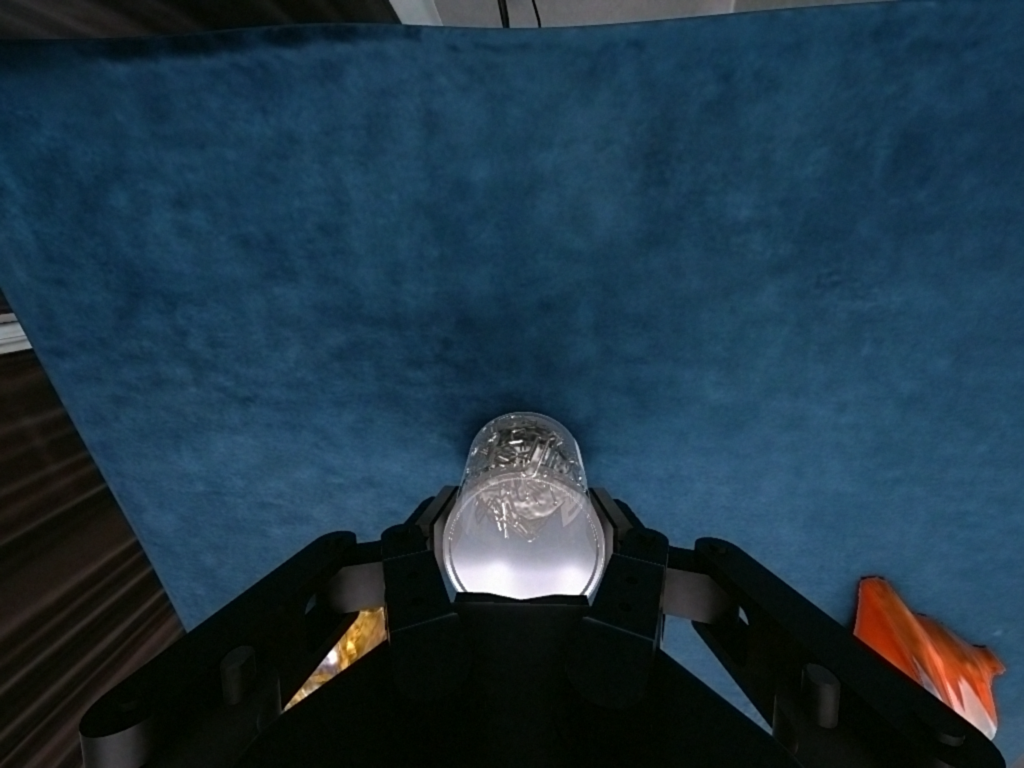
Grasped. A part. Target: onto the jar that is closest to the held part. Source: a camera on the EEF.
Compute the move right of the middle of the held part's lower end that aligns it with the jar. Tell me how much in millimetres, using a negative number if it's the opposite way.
0
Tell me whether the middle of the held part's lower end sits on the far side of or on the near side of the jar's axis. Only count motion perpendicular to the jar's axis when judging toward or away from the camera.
far side
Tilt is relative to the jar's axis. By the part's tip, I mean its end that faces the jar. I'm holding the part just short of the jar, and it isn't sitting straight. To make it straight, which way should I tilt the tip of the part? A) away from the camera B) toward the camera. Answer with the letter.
B
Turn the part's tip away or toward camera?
toward
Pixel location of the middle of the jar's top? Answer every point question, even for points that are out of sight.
(523, 508)
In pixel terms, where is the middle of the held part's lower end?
(523, 537)
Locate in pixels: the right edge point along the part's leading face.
(600, 541)
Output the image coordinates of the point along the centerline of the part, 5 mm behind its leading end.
(523, 544)
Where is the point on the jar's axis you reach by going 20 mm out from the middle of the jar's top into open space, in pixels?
(522, 548)
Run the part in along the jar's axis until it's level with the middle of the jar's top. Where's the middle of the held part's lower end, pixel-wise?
(523, 514)
